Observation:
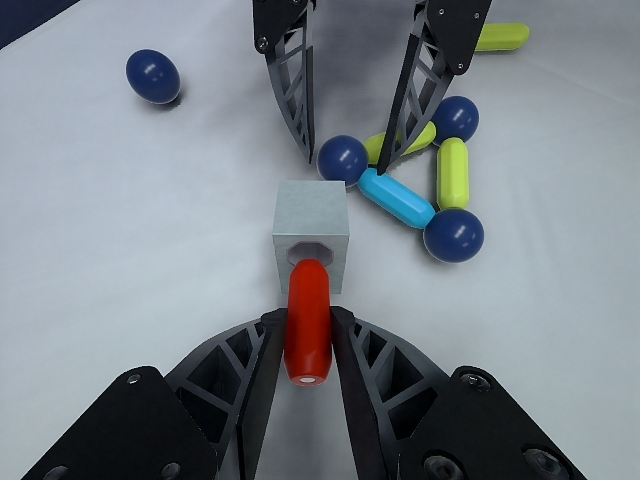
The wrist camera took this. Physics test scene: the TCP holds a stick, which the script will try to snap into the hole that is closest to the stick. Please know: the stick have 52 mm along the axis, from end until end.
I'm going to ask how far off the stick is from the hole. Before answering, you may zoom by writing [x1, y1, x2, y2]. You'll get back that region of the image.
[180, 220, 390, 430]
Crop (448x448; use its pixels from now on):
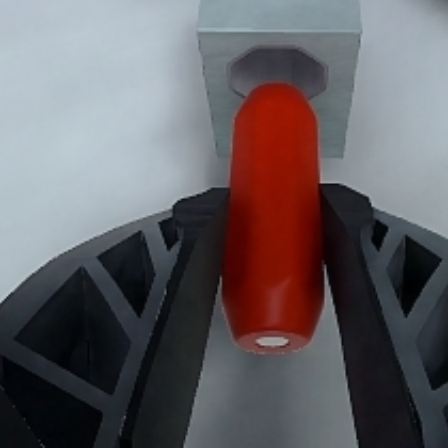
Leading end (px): (276, 99)
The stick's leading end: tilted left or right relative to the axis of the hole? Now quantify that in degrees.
0°
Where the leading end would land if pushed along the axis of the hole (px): (276, 92)
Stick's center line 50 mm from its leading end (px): (272, 330)
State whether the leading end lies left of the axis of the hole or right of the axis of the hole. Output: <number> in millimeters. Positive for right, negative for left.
0
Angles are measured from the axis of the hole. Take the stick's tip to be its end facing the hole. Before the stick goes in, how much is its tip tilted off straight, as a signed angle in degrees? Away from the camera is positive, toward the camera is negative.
+3°
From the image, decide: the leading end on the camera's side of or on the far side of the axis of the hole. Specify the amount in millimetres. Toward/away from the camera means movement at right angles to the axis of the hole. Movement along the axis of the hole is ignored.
Far side, 6 mm
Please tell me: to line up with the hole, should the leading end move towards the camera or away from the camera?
Towards
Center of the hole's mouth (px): (277, 77)
